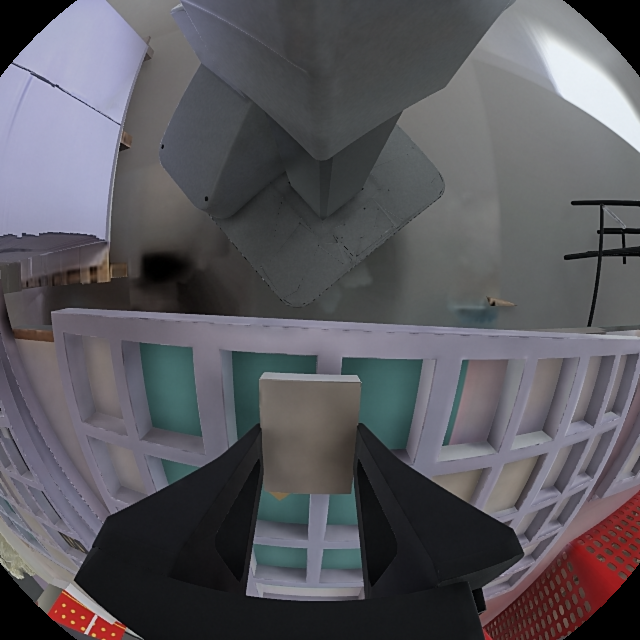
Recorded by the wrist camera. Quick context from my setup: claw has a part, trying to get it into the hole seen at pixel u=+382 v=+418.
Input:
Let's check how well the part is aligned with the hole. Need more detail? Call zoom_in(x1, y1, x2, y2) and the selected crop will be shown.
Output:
zoom_in(200, 220, 560, 580)
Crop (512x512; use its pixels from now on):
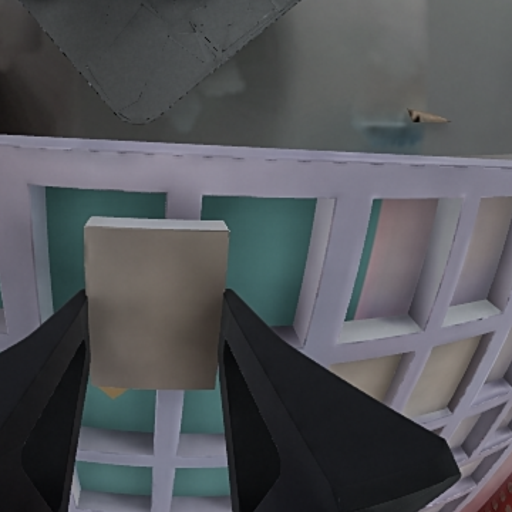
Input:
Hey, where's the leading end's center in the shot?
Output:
(155, 302)
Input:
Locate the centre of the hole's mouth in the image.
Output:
(259, 282)
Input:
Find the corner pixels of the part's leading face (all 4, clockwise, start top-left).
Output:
(90, 215), (224, 220), (211, 371), (95, 368)
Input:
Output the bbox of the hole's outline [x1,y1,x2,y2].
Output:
[187, 194, 336, 351]
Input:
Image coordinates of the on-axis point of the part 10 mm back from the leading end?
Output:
(154, 319)
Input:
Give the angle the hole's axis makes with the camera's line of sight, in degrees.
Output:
33
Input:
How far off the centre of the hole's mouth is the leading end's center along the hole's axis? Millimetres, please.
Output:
5.5 mm
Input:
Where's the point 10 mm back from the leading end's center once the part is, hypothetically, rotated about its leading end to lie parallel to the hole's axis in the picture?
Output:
(153, 322)
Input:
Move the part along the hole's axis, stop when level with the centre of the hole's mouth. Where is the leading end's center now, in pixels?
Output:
(155, 292)
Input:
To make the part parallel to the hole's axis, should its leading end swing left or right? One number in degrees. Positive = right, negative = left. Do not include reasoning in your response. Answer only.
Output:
2
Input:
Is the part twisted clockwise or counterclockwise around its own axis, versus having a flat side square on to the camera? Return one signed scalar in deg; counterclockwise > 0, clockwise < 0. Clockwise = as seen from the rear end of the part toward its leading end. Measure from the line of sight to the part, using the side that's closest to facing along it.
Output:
1
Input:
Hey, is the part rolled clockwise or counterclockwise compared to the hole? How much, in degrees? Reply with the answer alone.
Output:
1° counterclockwise
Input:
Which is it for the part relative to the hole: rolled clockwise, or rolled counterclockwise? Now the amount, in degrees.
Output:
1° counterclockwise
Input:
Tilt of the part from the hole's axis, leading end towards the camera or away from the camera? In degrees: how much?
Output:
6° away
